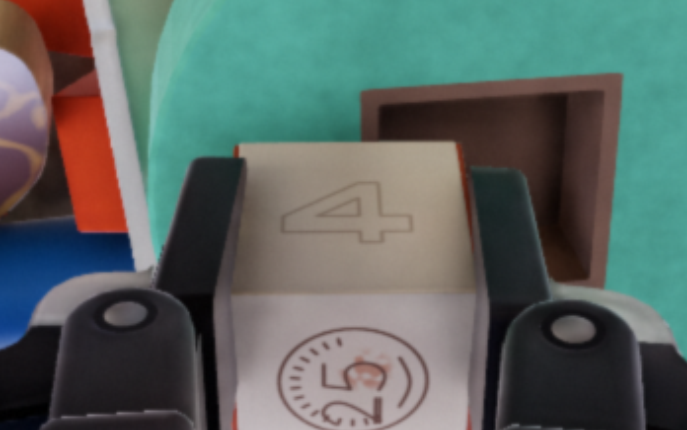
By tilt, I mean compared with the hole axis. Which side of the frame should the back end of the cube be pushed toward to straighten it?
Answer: Right

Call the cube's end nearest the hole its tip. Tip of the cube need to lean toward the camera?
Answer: No

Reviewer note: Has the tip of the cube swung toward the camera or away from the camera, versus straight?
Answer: The tip has swung 8° toward the camera.

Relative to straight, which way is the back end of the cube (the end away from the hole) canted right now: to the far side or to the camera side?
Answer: Far side

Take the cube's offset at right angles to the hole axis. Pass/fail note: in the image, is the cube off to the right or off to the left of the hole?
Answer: Off to the left

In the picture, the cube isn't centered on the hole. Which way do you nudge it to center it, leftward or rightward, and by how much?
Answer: Rightward, 20 mm

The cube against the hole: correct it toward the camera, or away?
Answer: away

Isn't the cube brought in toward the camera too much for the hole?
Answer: Yes

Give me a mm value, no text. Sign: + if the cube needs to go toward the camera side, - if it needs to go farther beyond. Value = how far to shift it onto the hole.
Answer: -8
